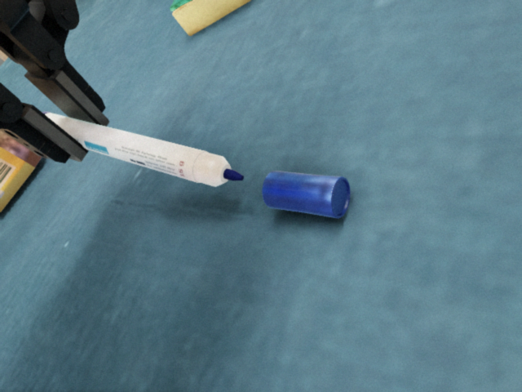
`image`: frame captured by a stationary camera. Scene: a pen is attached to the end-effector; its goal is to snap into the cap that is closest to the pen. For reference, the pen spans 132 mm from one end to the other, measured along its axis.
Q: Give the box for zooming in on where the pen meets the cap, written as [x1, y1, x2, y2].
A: [170, 110, 300, 240]
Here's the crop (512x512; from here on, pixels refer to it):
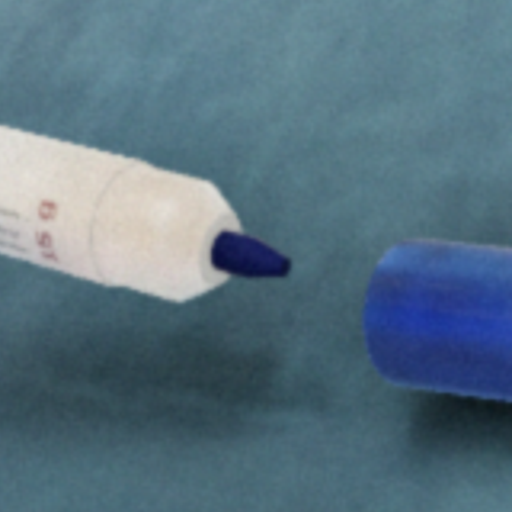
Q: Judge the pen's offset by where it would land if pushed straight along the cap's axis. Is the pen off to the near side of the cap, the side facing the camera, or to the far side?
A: near
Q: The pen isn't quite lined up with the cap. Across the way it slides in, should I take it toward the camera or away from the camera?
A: away
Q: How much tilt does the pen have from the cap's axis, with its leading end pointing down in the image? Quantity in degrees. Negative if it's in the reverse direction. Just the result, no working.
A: 8
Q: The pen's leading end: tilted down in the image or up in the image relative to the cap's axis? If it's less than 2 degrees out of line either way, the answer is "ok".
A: down
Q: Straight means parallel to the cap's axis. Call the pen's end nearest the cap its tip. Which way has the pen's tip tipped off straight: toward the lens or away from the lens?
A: Away from the lens, by 14°.
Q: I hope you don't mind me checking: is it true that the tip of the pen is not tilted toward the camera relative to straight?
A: Yes
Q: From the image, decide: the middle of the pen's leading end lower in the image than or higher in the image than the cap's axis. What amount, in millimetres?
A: higher, 3.1 mm
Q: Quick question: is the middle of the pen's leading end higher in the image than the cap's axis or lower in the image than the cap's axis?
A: higher
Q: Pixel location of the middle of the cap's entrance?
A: [407, 312]
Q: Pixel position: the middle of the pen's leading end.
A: [285, 267]
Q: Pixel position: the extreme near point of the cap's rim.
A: [365, 308]
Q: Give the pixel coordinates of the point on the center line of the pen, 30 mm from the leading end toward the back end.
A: [59, 205]
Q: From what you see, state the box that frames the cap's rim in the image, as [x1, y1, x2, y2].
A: [365, 244, 446, 378]
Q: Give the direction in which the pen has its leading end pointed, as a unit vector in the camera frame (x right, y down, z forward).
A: [0.87, 0.25, -0.42]
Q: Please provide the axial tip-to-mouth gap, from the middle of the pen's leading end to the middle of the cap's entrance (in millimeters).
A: 11.3 mm
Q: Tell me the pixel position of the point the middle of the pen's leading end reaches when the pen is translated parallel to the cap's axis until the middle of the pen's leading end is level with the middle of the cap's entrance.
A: [370, 276]
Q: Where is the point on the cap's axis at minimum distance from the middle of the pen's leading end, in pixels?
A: [324, 302]
